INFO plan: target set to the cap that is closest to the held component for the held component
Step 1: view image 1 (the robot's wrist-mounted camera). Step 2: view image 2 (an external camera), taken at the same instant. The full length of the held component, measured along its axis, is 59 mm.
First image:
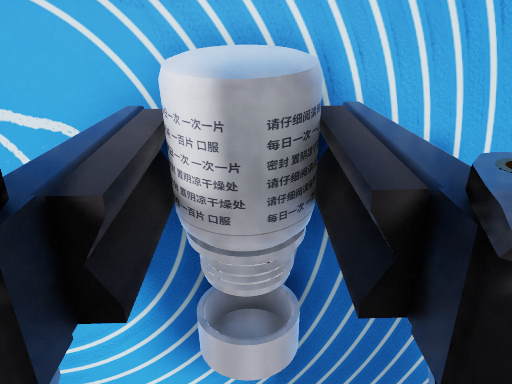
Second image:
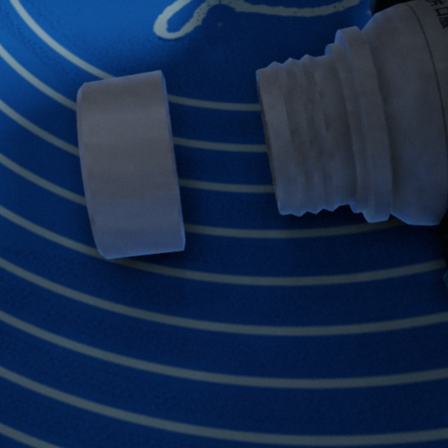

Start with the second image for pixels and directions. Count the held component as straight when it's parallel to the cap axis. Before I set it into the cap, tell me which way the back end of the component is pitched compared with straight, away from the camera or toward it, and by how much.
Toward the camera by 4°
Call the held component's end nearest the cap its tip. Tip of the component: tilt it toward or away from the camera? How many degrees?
Toward, 4°
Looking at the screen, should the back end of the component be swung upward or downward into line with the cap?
downward
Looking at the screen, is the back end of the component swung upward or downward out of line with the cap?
upward
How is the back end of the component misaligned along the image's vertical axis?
Tilted up
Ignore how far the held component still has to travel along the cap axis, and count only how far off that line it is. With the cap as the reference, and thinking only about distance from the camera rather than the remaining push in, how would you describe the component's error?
Closer to the camera than the target
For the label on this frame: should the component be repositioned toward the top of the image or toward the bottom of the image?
Bottom
